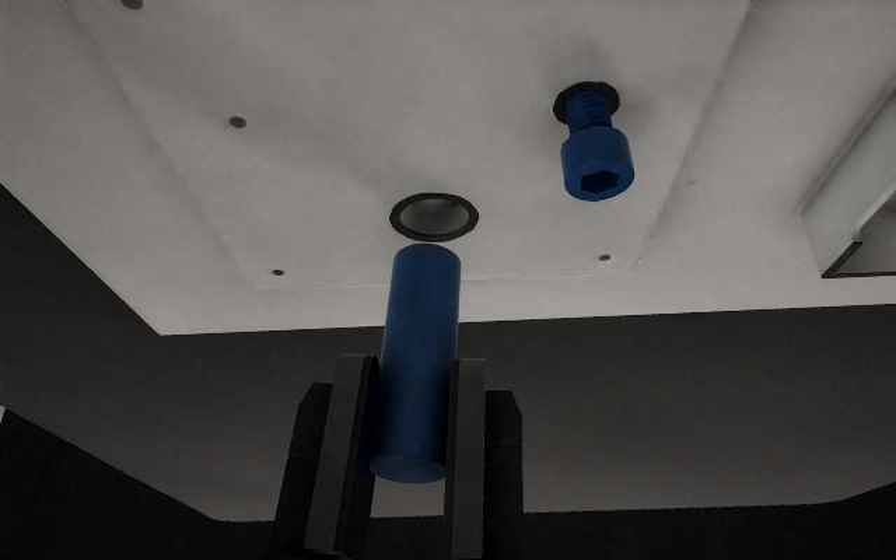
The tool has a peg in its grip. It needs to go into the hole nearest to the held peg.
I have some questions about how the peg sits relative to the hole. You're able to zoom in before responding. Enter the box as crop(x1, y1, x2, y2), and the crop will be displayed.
crop(200, 110, 580, 490)
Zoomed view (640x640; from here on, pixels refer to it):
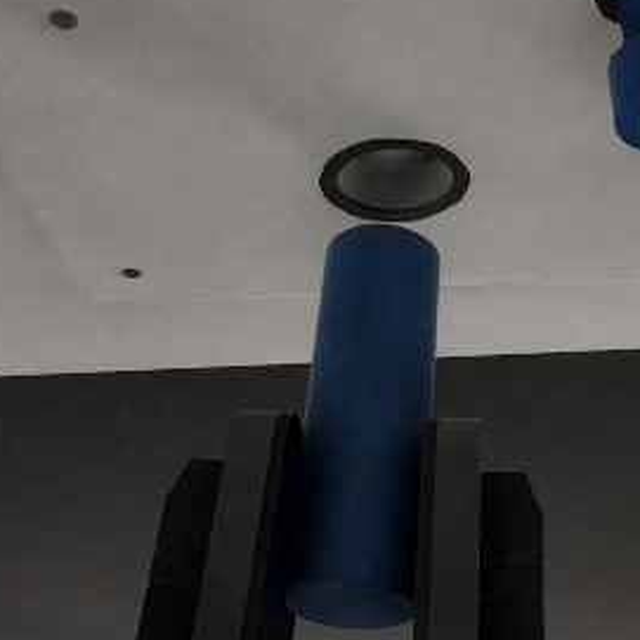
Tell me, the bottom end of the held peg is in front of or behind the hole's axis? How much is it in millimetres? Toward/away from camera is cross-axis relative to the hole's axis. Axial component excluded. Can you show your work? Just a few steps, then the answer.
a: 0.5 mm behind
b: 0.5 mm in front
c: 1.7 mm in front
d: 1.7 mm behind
Leading end at [383, 257], hole at [395, 183]
Gap along the axis ≈ 13.4 mm
Pushed straight in, it lands at [381, 176]
Its miss has a component of 6.6 px toward the viewer
Scale that way ≈ 3.82 px/mm
Offset = 6.6 / 3.82 = 1.7 mm
Answer: c
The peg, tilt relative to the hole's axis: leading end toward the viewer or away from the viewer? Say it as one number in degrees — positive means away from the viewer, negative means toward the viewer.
7
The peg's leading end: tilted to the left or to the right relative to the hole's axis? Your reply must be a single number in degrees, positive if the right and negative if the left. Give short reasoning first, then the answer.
Leading end at [383, 257]
30 mm back along its center line: [365, 451]
If it were straight, that would be at [387, 463]
The difference has a component of 20.8 px to the left
At about 8.02 px/mm, that's 20.8 / 8.02 = 2.6 mm
Its tail end leans asin(2.6 / 30) = 5° that way, so its leading end points to the right
Answer: 5
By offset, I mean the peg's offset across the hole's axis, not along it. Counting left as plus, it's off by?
1.9 mm
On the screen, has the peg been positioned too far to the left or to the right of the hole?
It has been positioned too far to the left.
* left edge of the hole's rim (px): [336, 184]
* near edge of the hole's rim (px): [394, 148]
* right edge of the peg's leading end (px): [440, 259]
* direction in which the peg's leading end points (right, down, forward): [0.06, -0.81, 0.58]
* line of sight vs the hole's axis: 57 degrees
